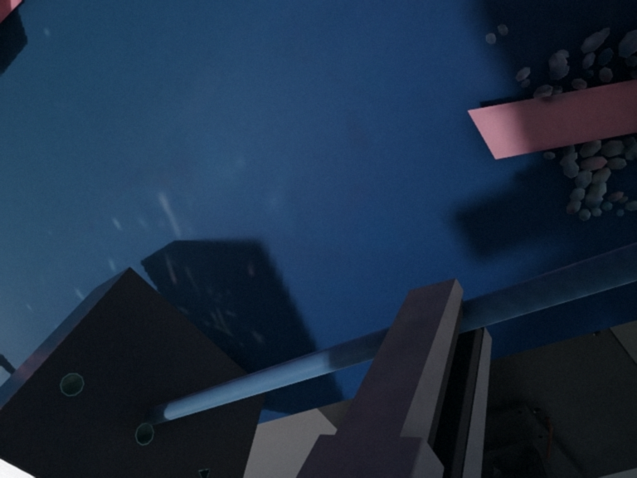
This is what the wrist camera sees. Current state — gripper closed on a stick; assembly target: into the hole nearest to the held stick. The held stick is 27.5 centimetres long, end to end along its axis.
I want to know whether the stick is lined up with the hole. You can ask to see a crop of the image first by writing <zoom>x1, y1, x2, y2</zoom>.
<zoom>130, 378, 230, 478</zoom>
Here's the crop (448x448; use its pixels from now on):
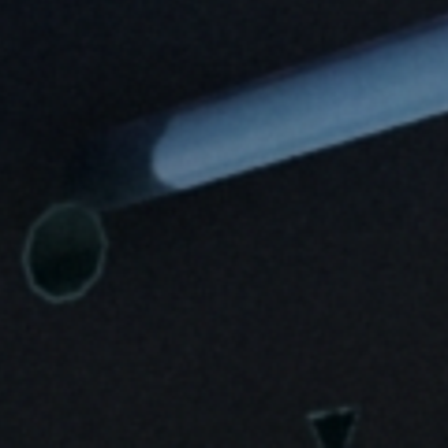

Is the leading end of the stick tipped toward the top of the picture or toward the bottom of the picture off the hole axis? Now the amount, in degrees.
Up, 1 degree

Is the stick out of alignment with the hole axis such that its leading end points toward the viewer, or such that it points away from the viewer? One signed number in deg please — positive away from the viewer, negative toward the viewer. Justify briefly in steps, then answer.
Leading end at (98, 173)
30 mm back along its center line: (293, 111)
If it were straight, that would be at (315, 100)
The difference has a component of 22.7 px toward the viewer
At about 9.26 px/mm, that's 22.7 / 9.26 = 2.5 mm
Its tail end leans asin(2.5 / 30) = 5° that way, so its leading end points away from the viewer
Final answer: 5

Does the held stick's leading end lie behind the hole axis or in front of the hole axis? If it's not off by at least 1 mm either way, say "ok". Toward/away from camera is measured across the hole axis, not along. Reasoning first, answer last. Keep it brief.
Leading end at (98, 173), hole at (65, 251)
Gap along the axis ≈ 2.7 mm
Pushed straight in, it lands at (80, 179)
Its miss has a component of 24.2 px away from the viewer
Scale that way ≈ 9.94 px/mm
Offset = 24.2 / 9.94 = 2.4 mm
Final answer: Behind
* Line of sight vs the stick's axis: 31 degrees
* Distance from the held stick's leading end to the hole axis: 6.3 mm
